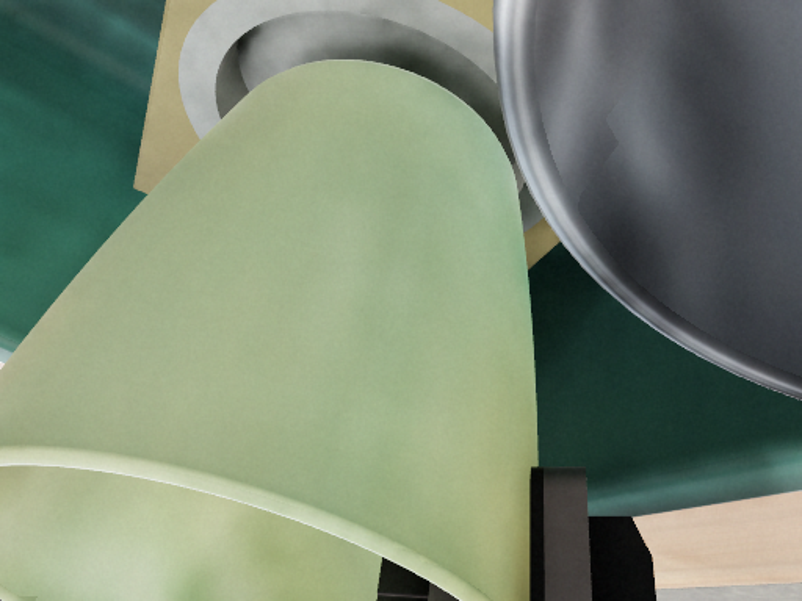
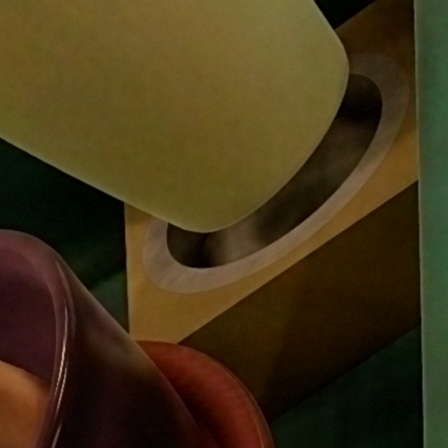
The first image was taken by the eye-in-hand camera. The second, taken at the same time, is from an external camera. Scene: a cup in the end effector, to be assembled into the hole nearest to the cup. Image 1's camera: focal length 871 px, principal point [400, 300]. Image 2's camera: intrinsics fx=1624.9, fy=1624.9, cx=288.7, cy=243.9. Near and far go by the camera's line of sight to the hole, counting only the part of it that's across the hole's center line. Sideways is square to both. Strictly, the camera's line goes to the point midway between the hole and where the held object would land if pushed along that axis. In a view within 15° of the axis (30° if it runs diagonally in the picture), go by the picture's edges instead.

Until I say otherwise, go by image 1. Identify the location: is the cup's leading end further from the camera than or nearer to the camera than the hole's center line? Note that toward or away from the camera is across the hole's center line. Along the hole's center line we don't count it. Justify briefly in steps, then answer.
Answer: Image 1: leading end at [372, 176], hole at [369, 140]
Image 2: leading end at [264, 138], hole at [271, 167]
Let g be the gap along the axis, d the offset away from image 1's camera, and s the offset to the right in image 1
s ≈ 2.7 mm
In image 1 it looks 6.0 mm out along the axis: 0.78 g + 0.62 d - 0.01 s = 6.0
In image 2 it looks 3.1 mm across the axis (right is positive): 0.99 d + 0.1 s = 3.1
Solving: g = 5.5 mm, d = 2.9 mm
Answer: further
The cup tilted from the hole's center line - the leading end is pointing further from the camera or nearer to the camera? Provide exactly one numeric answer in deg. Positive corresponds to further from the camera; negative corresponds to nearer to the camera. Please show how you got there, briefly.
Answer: If it were straight, the cup would be seen about 54° from end-on
It's seen about 45° from end-on
Its back end leans 54 - 45 = 9° nearer to the camera, so its leading end points further from the camera
Answer: 9
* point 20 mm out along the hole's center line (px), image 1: [339, 226]
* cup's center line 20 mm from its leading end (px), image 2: [199, 82]
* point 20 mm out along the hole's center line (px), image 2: [216, 104]
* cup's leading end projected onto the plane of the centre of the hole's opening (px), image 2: [279, 155]
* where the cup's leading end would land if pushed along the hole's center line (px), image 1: [380, 154]
